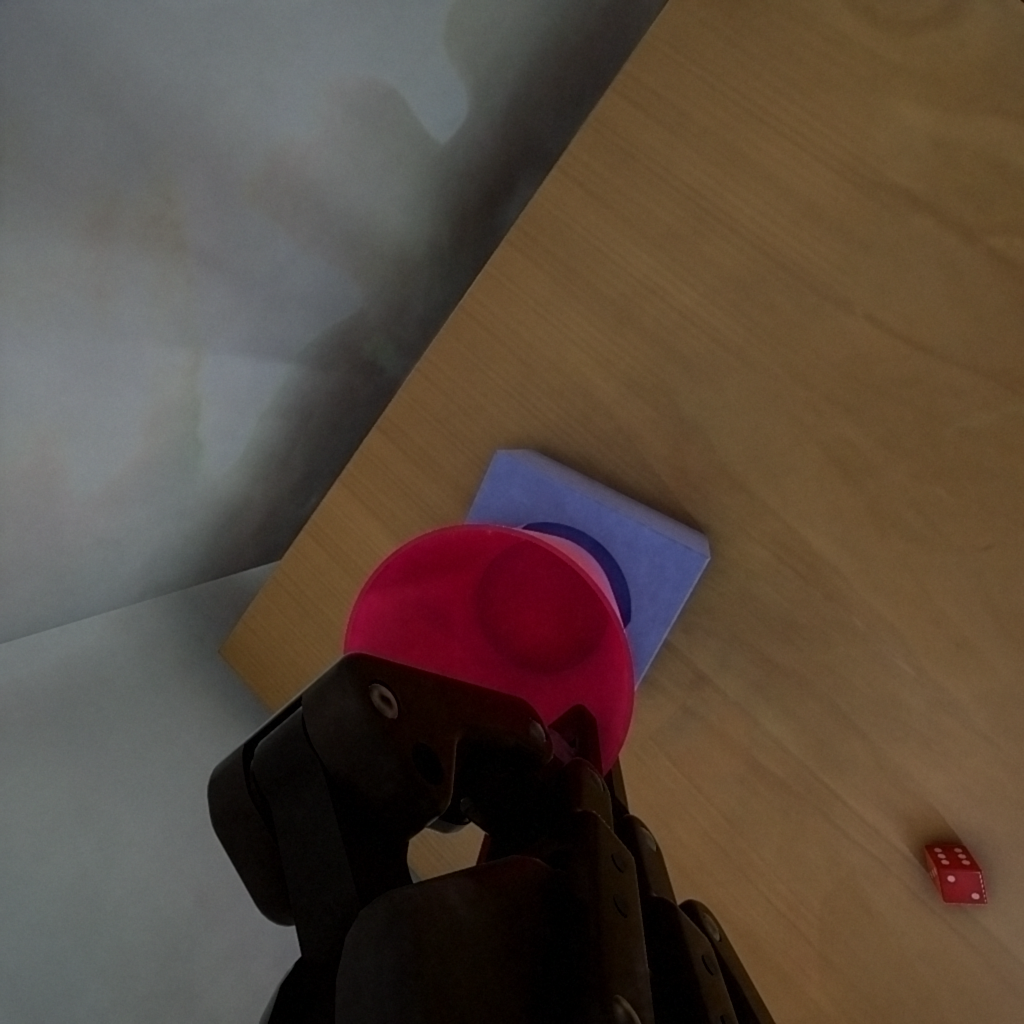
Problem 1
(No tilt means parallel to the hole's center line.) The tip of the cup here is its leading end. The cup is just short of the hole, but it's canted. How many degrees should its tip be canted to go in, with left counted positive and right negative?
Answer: -4°
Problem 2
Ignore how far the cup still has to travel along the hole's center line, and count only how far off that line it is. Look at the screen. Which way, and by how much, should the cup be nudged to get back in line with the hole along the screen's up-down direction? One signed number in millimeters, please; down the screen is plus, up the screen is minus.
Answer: +1 mm
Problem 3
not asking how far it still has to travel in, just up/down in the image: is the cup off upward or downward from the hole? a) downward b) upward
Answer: b
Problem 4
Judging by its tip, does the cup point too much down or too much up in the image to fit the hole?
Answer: down
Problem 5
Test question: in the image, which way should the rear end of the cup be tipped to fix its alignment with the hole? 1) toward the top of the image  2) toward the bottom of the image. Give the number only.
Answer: 2
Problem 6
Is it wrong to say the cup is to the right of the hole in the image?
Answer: Yes
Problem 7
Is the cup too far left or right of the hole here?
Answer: left
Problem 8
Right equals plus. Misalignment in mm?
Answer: -1 mm
